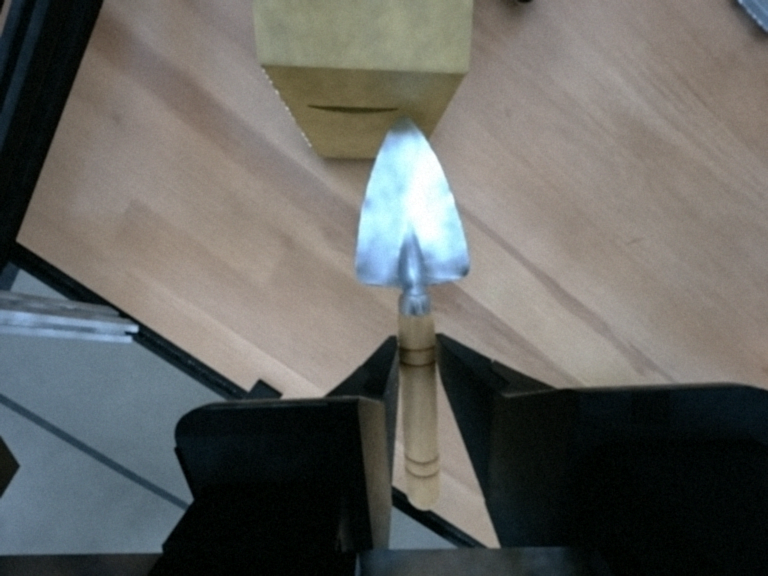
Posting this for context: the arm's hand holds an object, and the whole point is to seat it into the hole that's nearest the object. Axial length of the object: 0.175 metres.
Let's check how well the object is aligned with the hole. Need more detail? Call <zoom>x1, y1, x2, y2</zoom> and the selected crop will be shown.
<zoom>200, 10, 610, 420</zoom>
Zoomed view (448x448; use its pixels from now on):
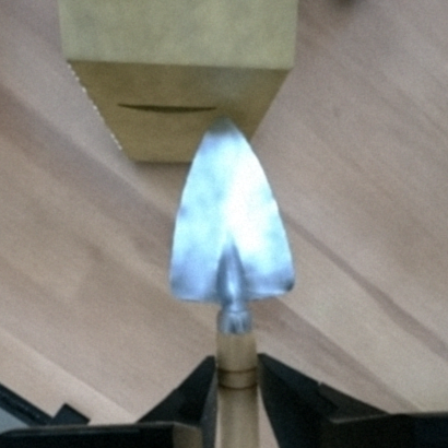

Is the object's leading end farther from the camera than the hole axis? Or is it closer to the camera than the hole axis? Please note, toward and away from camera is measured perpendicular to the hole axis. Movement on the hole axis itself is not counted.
Closer

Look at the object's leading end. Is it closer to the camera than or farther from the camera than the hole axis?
Closer

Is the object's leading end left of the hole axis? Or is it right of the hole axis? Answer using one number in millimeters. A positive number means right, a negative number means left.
21.9

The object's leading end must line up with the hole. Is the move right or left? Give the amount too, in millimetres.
21.9 mm left

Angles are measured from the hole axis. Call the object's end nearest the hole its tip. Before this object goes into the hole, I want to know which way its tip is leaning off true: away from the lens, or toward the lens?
Away from the lens

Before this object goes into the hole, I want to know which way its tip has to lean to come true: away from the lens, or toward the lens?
Toward the lens

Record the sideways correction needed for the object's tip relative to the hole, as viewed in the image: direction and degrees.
Right, 3.3°
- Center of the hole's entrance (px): [167, 109]
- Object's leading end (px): [222, 115]
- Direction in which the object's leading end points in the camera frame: [-0.06, -1.00, -0.07]
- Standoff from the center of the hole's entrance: 3.2 mm
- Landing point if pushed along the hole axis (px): [222, 106]
